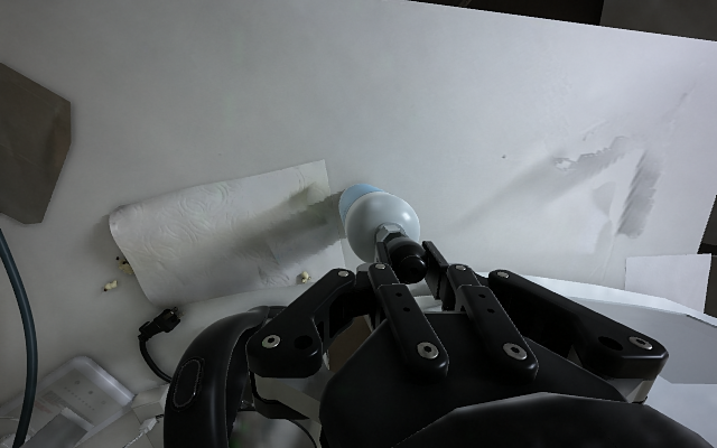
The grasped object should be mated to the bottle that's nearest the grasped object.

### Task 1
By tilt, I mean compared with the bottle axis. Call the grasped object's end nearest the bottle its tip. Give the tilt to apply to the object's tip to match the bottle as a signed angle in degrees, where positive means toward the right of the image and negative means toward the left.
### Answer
-6°

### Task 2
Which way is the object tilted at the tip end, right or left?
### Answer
Right

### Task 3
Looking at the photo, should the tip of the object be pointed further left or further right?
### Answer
It should be pointed further left.

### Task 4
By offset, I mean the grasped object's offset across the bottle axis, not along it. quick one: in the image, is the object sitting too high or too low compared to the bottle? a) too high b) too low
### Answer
b

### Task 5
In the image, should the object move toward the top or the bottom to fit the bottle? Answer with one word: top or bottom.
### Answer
top

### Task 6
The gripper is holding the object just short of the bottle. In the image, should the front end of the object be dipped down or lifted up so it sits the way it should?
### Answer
up

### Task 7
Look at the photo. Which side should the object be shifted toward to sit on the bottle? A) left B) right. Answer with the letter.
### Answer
A
